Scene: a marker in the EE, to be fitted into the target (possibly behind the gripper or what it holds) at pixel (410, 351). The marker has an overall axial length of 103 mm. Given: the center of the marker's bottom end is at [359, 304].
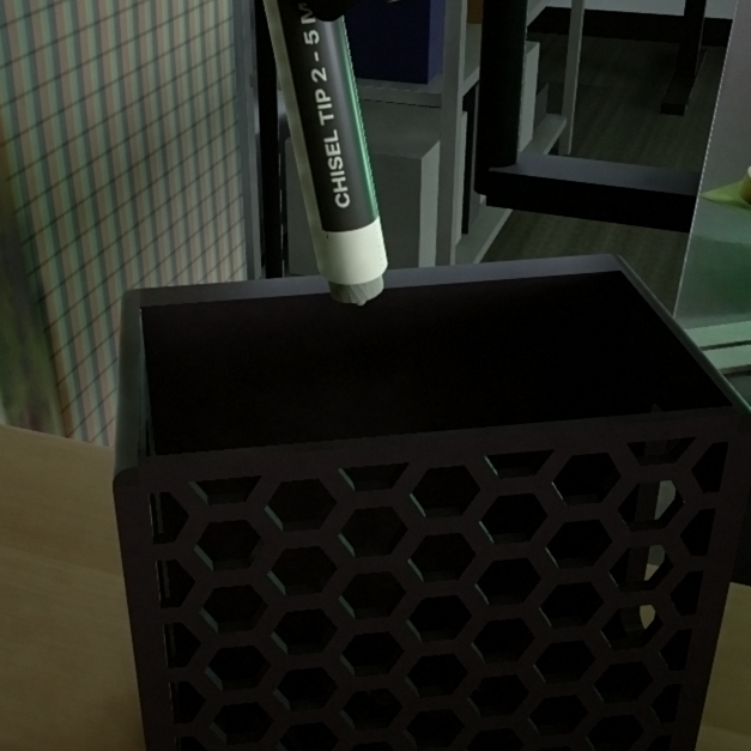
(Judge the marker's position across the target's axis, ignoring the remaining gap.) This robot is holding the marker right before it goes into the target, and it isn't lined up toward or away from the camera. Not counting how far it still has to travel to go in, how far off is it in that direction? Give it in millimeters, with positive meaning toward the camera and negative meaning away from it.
-18 mm

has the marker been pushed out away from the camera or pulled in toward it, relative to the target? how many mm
pushed out away from the camera, 18 mm

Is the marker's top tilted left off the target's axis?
Yes

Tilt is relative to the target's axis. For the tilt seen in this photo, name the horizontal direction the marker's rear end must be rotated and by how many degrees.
Right, 9.1°
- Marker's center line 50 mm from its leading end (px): [325, 112]
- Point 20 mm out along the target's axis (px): [412, 274]
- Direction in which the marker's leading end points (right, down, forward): [0.19, 0.86, 0.48]
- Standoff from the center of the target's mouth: 2 mm
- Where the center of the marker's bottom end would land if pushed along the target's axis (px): [359, 312]
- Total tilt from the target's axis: 9.1°
